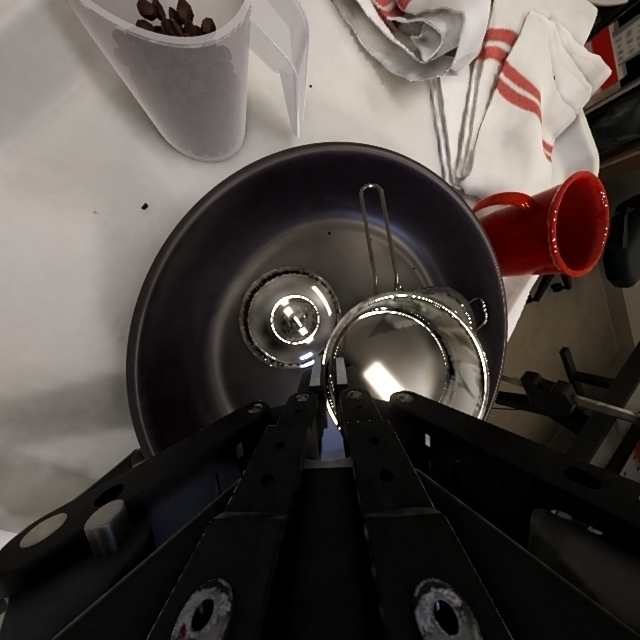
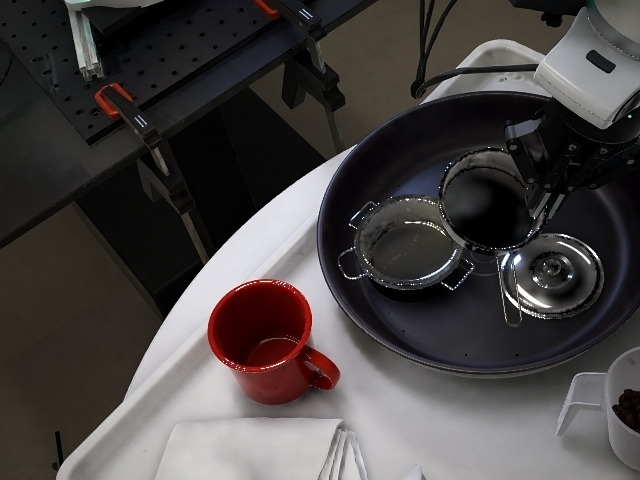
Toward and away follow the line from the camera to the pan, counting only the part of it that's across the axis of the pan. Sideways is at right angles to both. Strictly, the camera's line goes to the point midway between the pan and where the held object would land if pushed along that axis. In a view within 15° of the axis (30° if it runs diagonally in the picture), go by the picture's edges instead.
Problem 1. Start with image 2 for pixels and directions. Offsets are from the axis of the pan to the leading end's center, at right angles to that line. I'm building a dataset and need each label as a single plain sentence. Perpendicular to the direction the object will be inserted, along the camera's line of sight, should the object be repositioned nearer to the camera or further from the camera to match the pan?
It should be repositioned further from the camera.
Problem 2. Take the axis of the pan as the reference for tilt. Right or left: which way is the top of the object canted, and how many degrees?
Right, 15 degrees
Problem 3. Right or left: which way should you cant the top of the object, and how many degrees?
Left, 15 degrees
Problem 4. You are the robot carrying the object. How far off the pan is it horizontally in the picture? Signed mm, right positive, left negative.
+2.0 mm
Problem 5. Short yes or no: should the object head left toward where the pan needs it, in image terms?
Yes
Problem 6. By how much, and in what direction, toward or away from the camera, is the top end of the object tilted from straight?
13° toward the camera
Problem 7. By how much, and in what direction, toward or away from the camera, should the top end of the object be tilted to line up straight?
13° away from the camera
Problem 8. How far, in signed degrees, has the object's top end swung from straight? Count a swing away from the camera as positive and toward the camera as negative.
-13°
